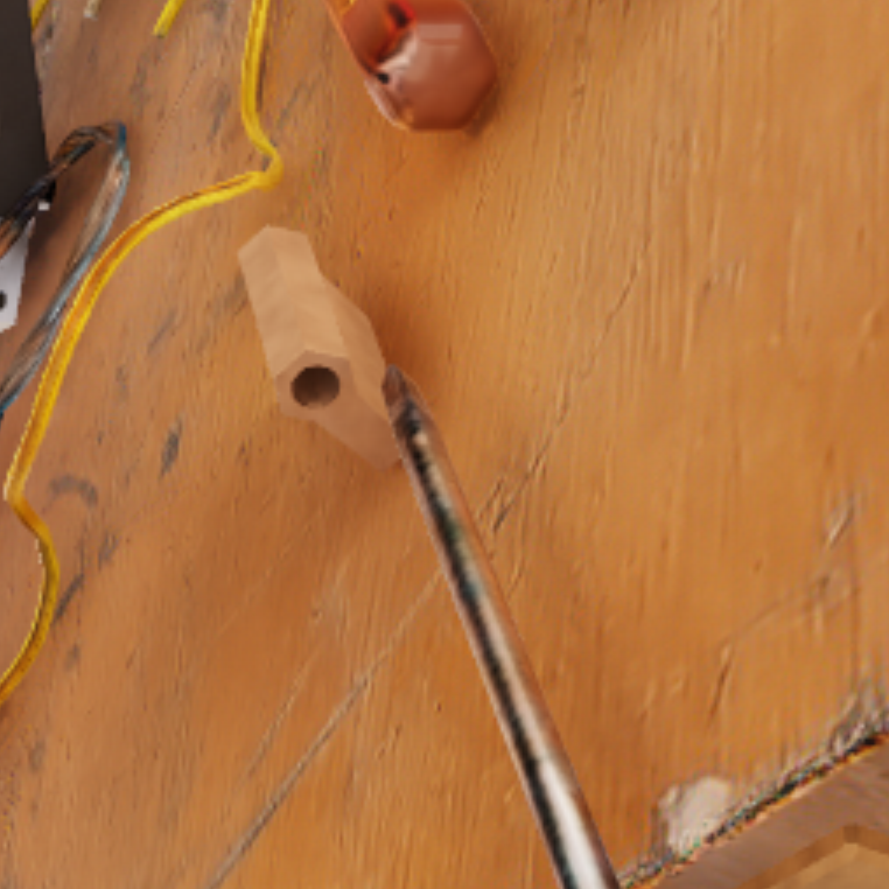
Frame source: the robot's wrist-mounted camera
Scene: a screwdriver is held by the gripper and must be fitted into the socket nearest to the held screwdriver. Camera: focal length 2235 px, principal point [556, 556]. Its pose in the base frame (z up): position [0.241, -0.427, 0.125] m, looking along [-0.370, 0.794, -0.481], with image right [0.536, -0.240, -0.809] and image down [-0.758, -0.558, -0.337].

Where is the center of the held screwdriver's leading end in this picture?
[391, 366]
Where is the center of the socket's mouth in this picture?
[315, 387]
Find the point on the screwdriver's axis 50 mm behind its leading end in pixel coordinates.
[480, 598]
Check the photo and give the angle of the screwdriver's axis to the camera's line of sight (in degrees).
32 degrees
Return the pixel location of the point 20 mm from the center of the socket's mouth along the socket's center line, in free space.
[340, 467]
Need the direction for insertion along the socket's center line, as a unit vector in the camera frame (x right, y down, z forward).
[-0.24, -0.56, 0.79]
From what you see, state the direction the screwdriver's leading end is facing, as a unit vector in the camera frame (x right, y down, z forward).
[-0.25, -0.57, 0.78]
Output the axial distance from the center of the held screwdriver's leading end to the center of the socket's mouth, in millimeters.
11 mm
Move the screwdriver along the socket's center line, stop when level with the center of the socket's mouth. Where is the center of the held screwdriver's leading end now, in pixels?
[376, 325]
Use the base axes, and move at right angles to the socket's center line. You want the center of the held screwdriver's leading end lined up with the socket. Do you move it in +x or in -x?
-x
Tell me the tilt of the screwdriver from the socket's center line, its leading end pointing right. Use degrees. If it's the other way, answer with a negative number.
0
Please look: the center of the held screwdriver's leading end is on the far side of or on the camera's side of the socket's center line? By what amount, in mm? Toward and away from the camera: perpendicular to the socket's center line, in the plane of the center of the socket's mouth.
Camera's side, 6 mm
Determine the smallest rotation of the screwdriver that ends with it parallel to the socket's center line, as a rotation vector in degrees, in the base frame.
[-1, 0, 0]
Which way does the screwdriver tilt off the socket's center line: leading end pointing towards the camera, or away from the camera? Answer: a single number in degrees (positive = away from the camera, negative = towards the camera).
-1
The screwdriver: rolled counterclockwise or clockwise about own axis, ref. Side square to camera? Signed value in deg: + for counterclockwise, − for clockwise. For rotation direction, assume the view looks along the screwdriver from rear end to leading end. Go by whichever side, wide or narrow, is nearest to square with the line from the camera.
25
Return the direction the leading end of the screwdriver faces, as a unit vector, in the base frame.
[0.01, 1.00, 0.02]
